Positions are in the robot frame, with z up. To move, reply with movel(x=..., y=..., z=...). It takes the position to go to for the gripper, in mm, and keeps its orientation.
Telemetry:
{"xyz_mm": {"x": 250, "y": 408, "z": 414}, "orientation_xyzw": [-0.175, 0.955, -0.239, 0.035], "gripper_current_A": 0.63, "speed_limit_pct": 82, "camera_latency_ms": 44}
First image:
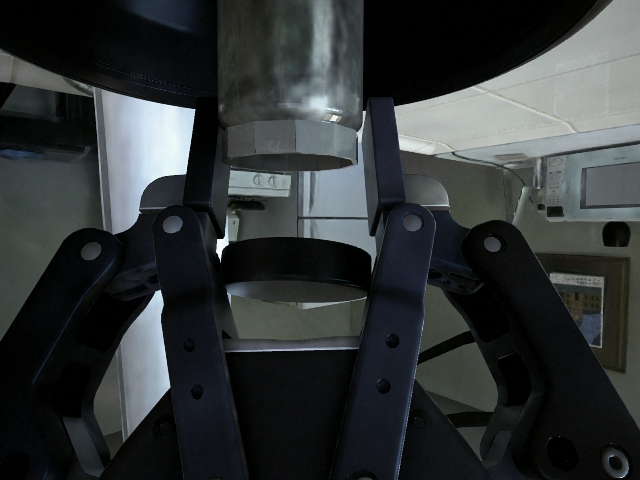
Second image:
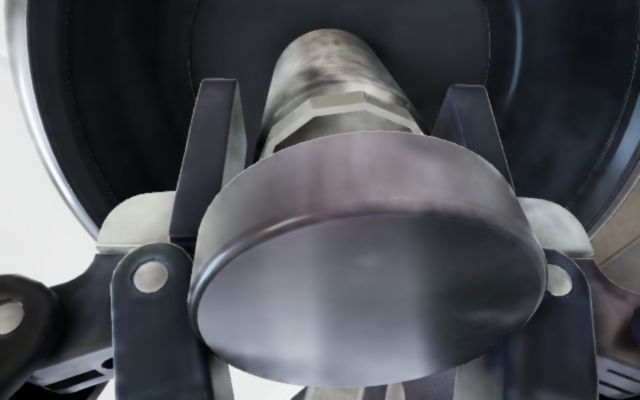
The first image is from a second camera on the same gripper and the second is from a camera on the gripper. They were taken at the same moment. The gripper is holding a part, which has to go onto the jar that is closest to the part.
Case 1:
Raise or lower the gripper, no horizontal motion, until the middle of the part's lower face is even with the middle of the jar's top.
movel(x=250, y=408, z=387)

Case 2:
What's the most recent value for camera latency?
44 ms
